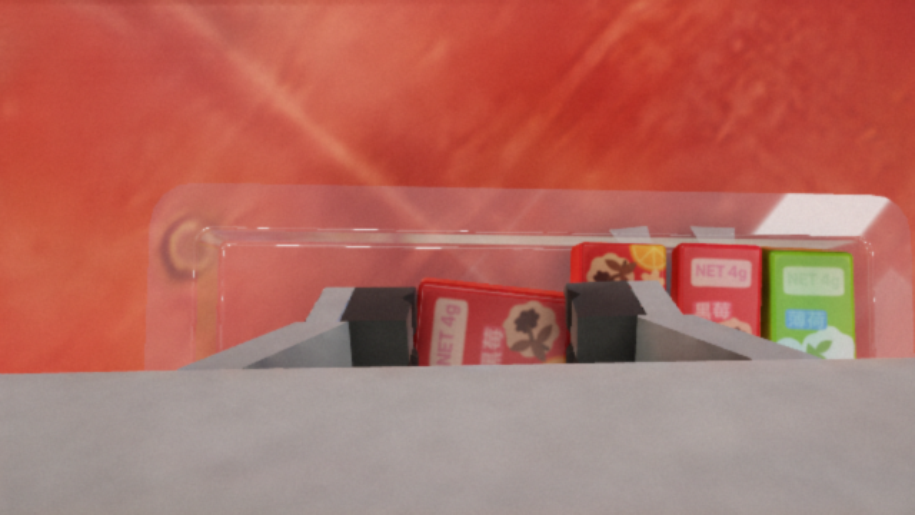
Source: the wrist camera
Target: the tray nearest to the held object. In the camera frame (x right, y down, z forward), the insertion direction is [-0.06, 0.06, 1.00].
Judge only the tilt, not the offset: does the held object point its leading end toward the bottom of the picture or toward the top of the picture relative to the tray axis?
Up

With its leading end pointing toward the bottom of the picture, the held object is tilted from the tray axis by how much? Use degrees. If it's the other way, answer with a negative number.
-11

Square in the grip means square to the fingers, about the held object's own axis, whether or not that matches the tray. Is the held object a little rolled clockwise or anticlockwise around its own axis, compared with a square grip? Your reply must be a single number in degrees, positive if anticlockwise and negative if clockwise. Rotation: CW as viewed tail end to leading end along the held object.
-7

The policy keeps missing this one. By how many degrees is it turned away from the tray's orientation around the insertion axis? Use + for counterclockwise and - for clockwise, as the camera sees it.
-5°

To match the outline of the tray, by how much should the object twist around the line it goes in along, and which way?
Anticlockwise, 5°.

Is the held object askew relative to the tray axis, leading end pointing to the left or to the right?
Right

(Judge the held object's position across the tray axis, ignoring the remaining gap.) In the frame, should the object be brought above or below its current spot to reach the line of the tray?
Above

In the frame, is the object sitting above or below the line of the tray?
Below
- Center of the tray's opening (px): (542, 315)
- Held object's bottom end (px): (491, 332)
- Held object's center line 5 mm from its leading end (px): (491, 339)
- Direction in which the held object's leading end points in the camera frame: [0.03, -0.13, 0.99]
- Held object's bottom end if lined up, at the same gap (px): (548, 316)
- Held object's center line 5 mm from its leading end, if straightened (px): (494, 333)
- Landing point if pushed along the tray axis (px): (488, 330)
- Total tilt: 12°
